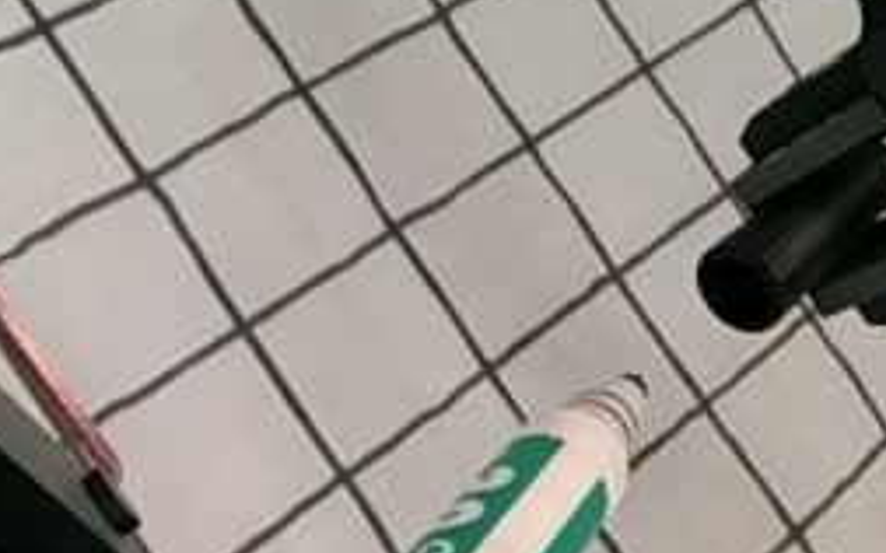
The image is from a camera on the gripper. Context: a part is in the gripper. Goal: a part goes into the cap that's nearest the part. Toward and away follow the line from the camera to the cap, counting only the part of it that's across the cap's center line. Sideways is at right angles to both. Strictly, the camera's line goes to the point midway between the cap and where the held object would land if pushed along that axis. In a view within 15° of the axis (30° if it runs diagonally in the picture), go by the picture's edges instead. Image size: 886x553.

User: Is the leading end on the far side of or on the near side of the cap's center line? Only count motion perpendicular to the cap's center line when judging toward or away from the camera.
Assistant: near side
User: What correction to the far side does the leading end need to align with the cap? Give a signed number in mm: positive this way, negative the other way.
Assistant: 5
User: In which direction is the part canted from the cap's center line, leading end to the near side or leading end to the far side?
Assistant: far side
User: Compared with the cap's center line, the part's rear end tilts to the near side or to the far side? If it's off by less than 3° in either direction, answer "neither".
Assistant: near side
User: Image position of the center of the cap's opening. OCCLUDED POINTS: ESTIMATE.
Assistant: (737, 291)
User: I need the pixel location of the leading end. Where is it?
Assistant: (638, 379)
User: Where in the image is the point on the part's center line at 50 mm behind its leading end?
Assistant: (522, 523)
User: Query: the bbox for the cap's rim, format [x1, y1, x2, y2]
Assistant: [703, 256, 772, 326]
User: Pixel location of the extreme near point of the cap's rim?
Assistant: (758, 272)
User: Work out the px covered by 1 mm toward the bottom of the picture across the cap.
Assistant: 6.3
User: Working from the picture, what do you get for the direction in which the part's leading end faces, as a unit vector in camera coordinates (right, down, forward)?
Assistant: [0.39, -0.32, 0.86]
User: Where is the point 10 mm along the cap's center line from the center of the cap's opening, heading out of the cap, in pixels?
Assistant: (702, 322)
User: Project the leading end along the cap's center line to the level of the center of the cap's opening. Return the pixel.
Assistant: (752, 276)
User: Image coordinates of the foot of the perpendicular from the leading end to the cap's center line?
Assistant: (623, 394)
